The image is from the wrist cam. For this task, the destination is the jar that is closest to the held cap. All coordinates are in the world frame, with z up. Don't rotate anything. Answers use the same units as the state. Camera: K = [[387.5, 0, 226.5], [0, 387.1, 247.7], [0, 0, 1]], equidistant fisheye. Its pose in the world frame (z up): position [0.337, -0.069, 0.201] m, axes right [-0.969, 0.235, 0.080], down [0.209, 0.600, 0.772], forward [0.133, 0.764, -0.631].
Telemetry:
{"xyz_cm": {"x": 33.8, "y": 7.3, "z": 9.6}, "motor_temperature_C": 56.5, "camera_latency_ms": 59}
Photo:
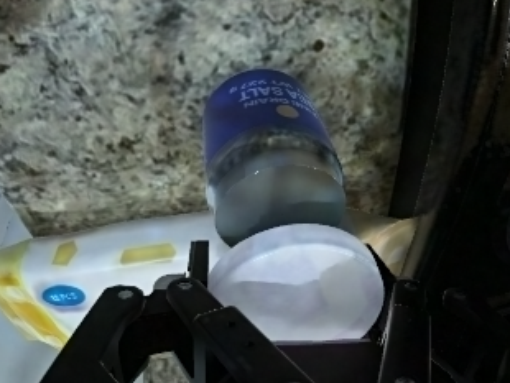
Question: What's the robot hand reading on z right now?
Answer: 9.6 cm
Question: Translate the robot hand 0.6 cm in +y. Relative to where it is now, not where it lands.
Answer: {"x": 0.0, "y": 0.6, "z": 0.0}
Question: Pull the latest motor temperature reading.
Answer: 56.5 C
